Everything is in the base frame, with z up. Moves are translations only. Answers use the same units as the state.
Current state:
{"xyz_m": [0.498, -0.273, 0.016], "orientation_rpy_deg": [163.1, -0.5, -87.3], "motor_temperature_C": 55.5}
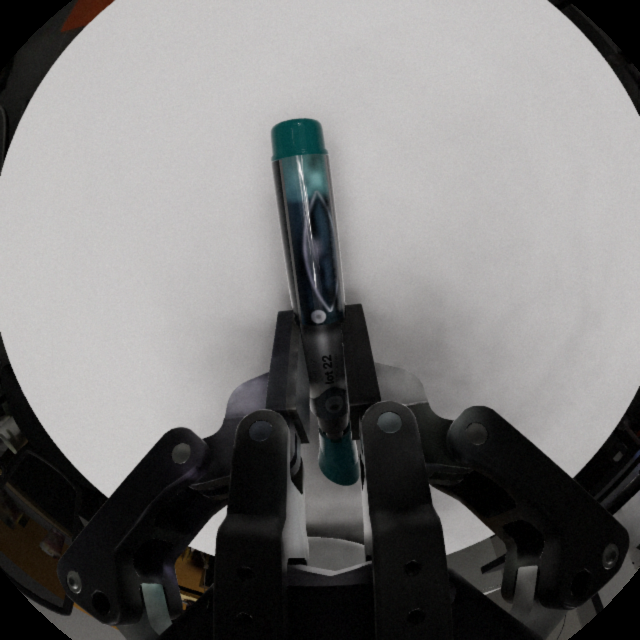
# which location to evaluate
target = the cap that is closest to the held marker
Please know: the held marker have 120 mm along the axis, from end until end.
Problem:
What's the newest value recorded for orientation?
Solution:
[163.1, -0.5, -87.3]

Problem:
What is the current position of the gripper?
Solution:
[0.498, -0.273, 0.016]

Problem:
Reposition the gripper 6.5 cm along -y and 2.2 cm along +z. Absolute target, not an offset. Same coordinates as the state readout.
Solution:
[0.498, -0.338, 0.038]
